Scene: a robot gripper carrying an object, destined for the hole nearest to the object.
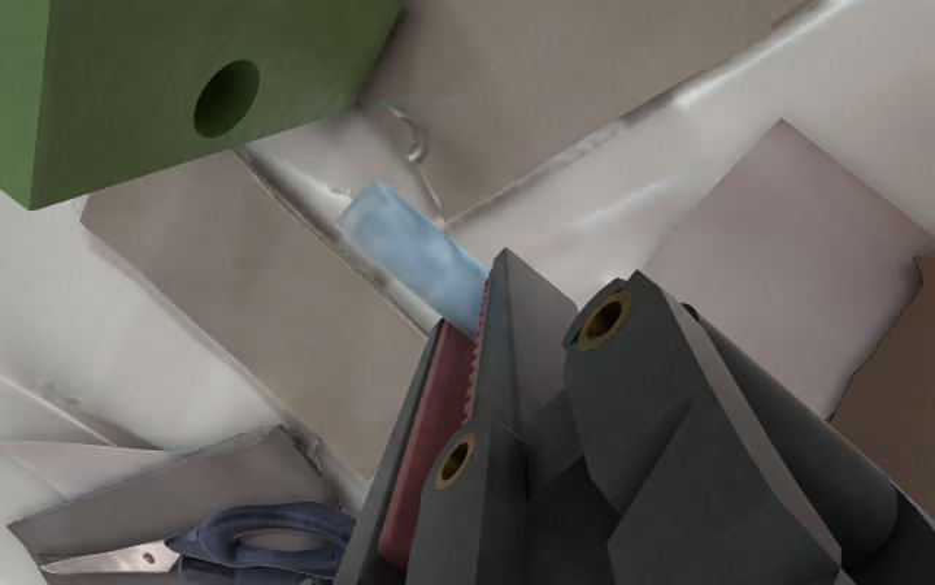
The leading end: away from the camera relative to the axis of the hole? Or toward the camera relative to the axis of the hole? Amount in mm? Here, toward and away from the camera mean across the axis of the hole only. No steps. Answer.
Toward, 6 mm
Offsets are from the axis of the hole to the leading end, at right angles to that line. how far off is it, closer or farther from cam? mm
closer, 6 mm
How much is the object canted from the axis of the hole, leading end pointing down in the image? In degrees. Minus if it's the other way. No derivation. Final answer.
-1.4
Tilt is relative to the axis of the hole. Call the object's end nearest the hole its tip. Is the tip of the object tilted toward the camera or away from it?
toward
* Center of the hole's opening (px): (228, 100)
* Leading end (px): (353, 201)
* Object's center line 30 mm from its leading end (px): (453, 283)
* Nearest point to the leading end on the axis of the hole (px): (359, 203)
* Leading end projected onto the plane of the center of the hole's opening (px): (214, 92)
